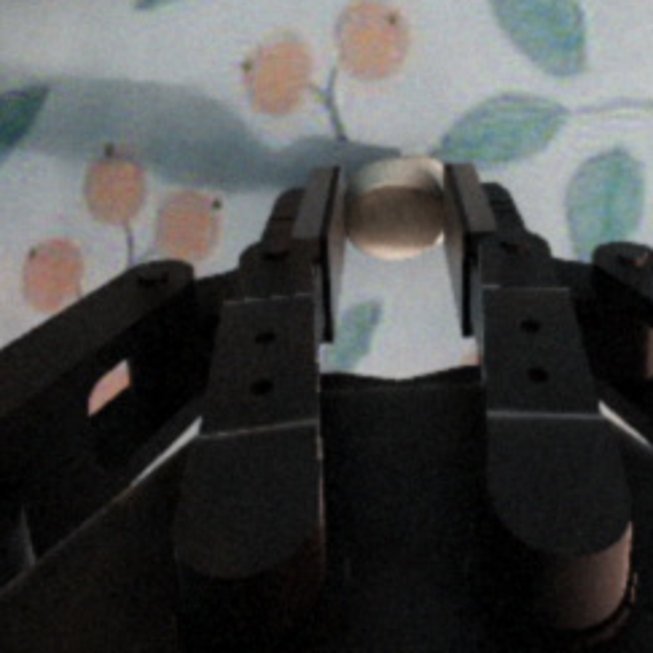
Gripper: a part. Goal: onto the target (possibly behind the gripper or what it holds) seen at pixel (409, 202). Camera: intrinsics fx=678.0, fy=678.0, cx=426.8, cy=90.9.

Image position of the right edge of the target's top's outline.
(455, 202)
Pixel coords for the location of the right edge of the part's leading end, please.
(442, 189)
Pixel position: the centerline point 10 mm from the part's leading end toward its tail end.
(394, 224)
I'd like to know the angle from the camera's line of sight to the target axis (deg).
13°
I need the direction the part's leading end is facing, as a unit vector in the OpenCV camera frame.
[-0.06, -0.52, 0.85]
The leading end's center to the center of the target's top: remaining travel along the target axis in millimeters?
Can't tell exactly from nearly end-on: about 0 to 17 mm. A side view would settle it.
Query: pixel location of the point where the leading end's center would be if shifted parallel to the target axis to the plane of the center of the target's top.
(403, 195)
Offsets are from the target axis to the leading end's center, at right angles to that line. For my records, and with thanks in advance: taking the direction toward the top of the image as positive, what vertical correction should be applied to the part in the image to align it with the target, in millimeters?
-2 mm
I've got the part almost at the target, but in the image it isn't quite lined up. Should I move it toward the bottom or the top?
bottom
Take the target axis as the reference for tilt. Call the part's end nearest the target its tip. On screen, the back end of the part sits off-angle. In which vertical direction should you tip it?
Up
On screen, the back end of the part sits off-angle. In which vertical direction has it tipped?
Down
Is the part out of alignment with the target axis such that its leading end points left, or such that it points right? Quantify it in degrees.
Left, 12°
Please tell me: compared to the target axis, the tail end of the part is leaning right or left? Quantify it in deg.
Right, 12°
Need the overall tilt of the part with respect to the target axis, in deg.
41°
